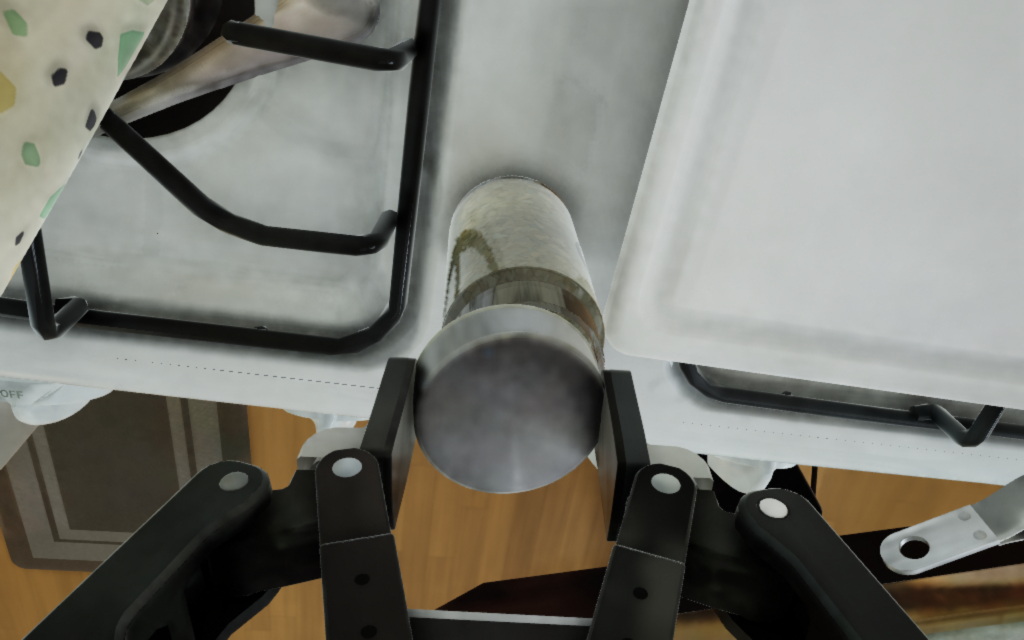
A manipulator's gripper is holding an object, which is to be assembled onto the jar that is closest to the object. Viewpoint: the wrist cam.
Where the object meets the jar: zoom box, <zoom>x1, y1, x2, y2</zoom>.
<zoom>360, 180, 750, 570</zoom>
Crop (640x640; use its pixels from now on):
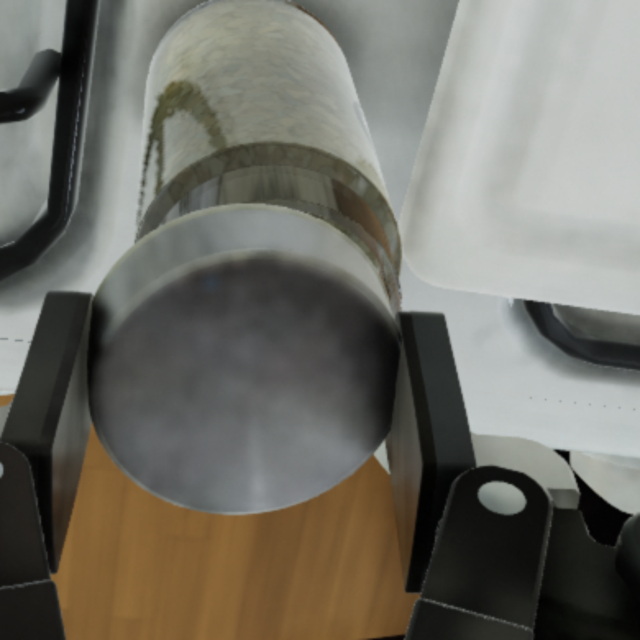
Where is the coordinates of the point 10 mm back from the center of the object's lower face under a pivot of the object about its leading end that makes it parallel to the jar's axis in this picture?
[241, 378]
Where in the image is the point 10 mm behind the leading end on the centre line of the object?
[247, 377]
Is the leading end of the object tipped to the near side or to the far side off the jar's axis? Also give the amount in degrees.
0 degrees
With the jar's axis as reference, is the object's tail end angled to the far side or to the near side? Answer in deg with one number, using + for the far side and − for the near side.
0
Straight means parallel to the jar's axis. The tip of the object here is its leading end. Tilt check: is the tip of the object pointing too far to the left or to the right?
left
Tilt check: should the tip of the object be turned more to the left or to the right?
right
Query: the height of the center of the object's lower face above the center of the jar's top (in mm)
3
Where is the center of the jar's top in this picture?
[273, 314]
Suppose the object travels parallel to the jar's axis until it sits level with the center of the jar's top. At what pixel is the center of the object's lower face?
[238, 327]
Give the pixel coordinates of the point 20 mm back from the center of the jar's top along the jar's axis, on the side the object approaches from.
[282, 394]
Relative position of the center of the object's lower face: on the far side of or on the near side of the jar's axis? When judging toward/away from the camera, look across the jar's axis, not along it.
far side
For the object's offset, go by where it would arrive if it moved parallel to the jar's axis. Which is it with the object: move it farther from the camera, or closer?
Move it closer to the camera, 2 mm.
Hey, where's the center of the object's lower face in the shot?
[238, 338]
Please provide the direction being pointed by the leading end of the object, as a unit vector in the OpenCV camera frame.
[-0.12, -0.47, 0.88]
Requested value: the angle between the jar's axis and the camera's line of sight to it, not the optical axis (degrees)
33
